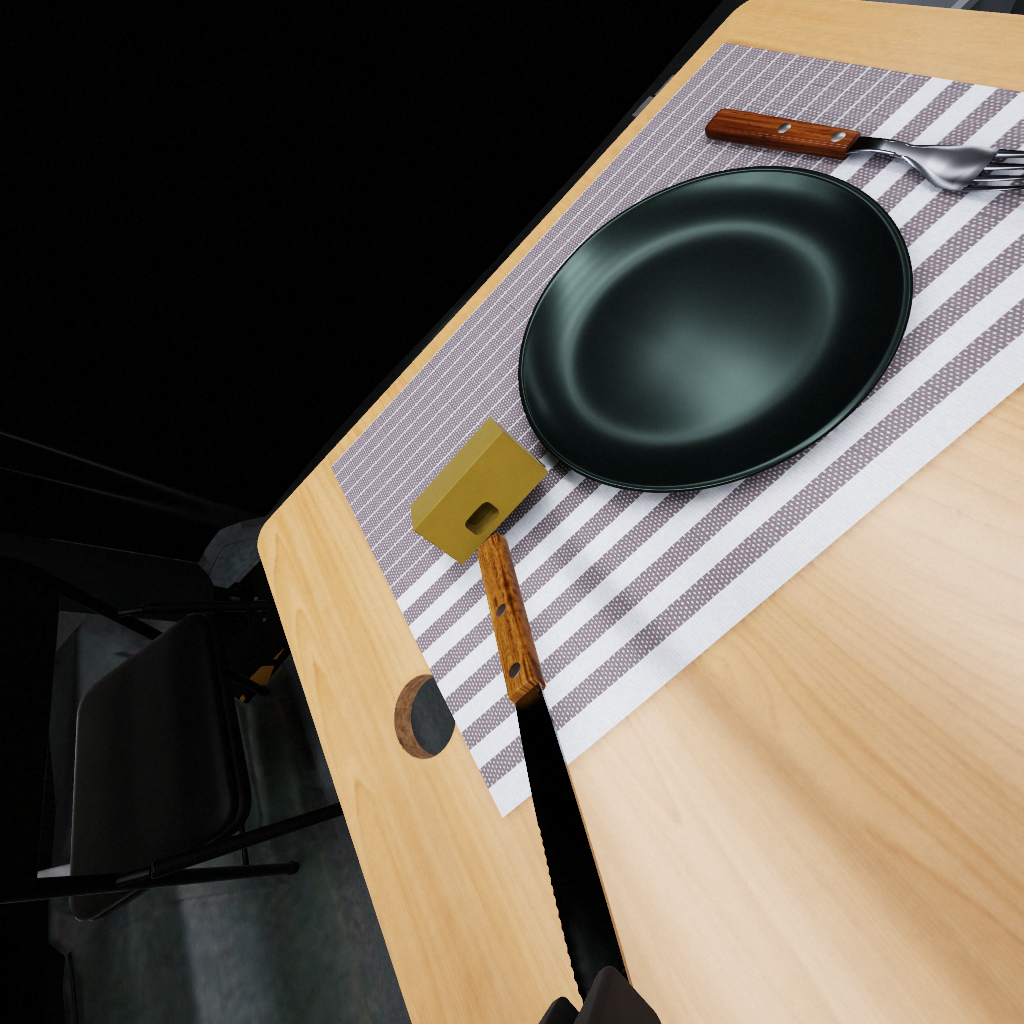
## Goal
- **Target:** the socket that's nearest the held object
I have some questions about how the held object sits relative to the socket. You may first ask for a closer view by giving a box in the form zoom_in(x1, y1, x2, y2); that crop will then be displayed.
zoom_in(410, 460, 570, 620)
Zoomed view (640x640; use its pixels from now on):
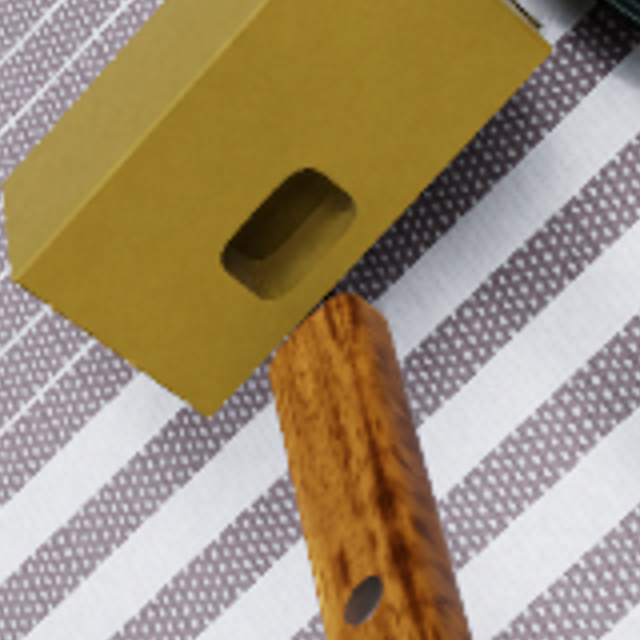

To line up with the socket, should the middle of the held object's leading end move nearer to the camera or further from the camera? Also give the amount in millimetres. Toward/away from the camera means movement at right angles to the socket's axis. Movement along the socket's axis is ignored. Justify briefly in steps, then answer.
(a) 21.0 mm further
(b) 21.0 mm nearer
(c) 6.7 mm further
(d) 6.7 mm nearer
Leading end at (324, 334), socket at (289, 234)
Gap along the axis ≈ 18.6 mm
Pushed straight in, it lands at (300, 276)
Its miss has a component of 42.4 px further from the camera
Scale that way ≈ 6.37 px/mm
Offset = 42.4 / 6.37 = 6.7 mm
=> d

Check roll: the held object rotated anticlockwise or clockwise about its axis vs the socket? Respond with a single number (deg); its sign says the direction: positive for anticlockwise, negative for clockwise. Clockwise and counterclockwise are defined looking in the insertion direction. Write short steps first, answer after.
Across its leading end, its midline runs from (288, 370) to (361, 298)
Matched to the socket, that would run from (288, 369) to (361, 299)
So it's rolled about 1° anticlockwise
=> 1

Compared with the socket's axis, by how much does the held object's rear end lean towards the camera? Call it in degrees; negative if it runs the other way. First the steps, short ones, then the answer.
Leading end at (324, 334)
50 mm back along its center line: (387, 579)
If it were straight, that would be at (408, 537)
The difference has a component of 31.6 px further from the camera
At about 7.46 px/mm, that's 31.6 / 7.46 = 4.2 mm
Its rear end leans asin(4.2 / 50) = 5° that way, so its leading end points nearer to the camera
=> -5

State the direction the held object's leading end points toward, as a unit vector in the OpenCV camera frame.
[-0.18, -0.49, 0.86]

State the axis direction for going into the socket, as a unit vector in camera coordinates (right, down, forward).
[-0.22, -0.39, 0.89]

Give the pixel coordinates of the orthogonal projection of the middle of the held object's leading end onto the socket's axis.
(312, 291)

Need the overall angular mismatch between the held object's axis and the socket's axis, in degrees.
7
